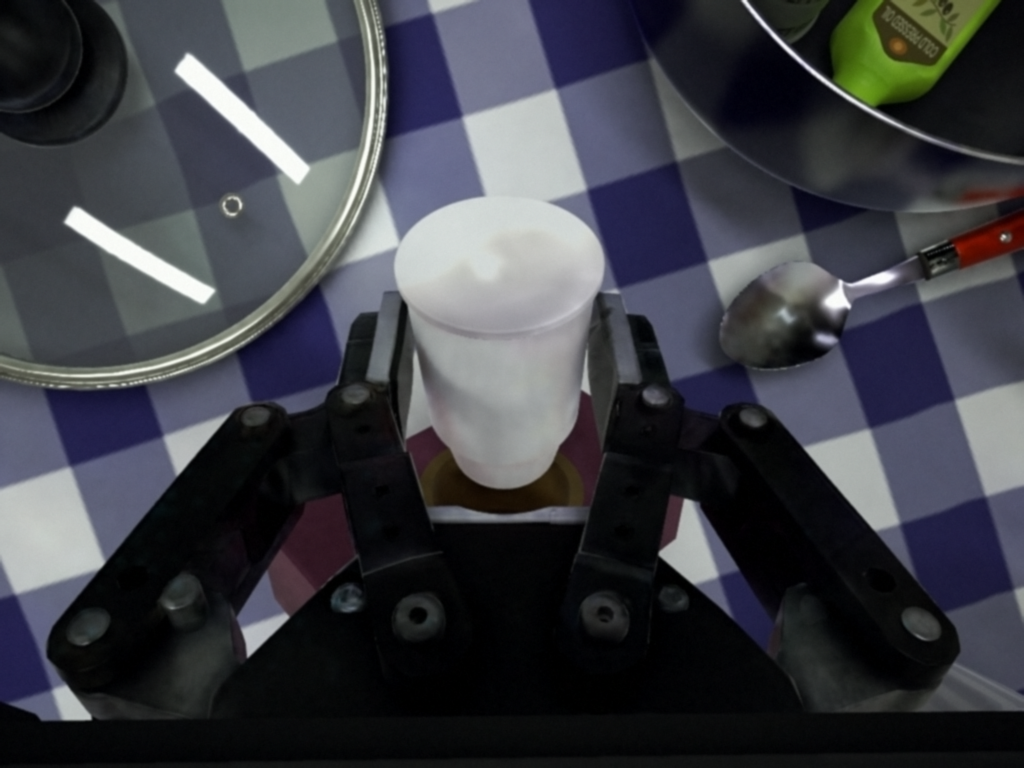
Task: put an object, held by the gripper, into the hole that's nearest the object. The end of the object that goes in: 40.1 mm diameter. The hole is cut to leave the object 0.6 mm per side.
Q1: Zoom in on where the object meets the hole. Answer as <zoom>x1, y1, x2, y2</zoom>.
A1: <zoom>100, 180, 660, 740</zoom>
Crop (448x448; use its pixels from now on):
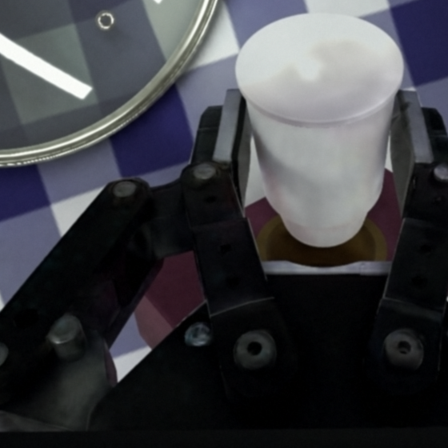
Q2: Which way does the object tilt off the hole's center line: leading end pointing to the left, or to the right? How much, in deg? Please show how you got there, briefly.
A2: Leading end at [323, 216]
50 mm back along its center line: [321, 115]
If it were straight, that would be at [325, 94]
The difference has a component of 4.4 px to the left
At about 3.31 px/mm, that's 4.4 / 3.31 = 1.3 mm
Its back end leans asin(1.3 / 50) = 1° that way, so its leading end points to the right
So: Right, 1°
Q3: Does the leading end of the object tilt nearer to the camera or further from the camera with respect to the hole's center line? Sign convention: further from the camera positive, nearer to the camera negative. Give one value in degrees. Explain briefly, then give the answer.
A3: If it were straight, the object would be seen about 48° from end-on
It's seen about 36° from end-on
Its back end leans 48 - 36 = 12° nearer to the camera, so its leading end points further from the camera
So: +12
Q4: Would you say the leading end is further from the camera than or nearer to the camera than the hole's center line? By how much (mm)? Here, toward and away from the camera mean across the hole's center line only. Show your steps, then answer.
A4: Leading end at [323, 216], hole at [320, 247]
Gap along the axis ≈ 15.7 mm
Pushed straight in, it lands at [323, 248]
Its miss has a component of 1.0 px nearer to the camera
Scale that way ≈ 1.91 px/mm
Offset = 1.0 / 1.91 = 0.5 mm
So: Nearer, 0.5 mm
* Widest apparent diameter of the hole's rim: 111 px
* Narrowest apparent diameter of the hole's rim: 78 px
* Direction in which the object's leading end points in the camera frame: [0.01, 0.66, 0.75]
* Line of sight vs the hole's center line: 46°
